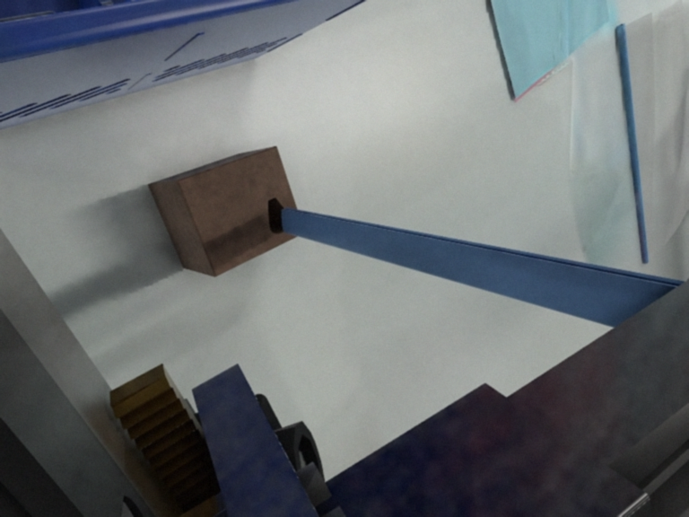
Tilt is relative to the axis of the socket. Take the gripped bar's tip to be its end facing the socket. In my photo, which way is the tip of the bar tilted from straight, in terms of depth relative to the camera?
Away from the camera
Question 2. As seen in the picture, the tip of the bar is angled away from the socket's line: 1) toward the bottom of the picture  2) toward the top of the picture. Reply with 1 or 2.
2
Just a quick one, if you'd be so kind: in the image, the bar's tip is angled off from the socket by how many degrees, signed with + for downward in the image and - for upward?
-5°
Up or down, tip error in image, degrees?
Up 5°
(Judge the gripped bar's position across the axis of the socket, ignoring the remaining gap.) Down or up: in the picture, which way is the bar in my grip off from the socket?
down
